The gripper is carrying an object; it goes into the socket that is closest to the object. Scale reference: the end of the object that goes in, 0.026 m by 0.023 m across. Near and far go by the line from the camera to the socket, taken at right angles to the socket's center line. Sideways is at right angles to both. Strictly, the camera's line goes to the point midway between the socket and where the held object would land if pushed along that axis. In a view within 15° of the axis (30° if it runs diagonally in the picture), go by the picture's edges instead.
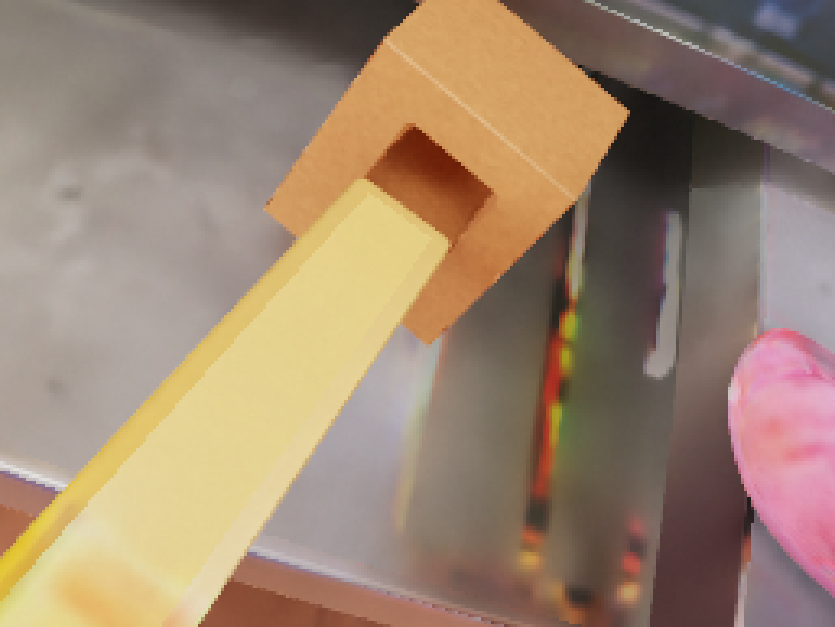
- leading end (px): (384, 240)
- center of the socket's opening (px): (428, 190)
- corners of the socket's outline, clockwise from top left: (408, 119), (501, 197), (446, 256), (358, 183)
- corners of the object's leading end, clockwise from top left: (361, 171), (454, 238), (406, 304), (318, 241)
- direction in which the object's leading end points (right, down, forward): [0.40, -0.52, 0.75]
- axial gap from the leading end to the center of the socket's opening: 20.8 mm
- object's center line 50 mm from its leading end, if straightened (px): (271, 379)
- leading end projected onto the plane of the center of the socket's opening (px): (422, 192)
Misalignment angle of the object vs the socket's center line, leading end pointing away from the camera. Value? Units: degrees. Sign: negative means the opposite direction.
4
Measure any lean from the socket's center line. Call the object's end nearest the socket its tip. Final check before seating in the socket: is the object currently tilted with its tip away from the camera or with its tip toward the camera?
It is tilted with its tip 4° away from the camera.
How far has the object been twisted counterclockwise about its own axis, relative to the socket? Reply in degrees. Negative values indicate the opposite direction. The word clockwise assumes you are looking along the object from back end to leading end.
5
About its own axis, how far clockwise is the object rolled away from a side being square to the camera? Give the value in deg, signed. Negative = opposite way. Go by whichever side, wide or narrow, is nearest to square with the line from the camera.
-3
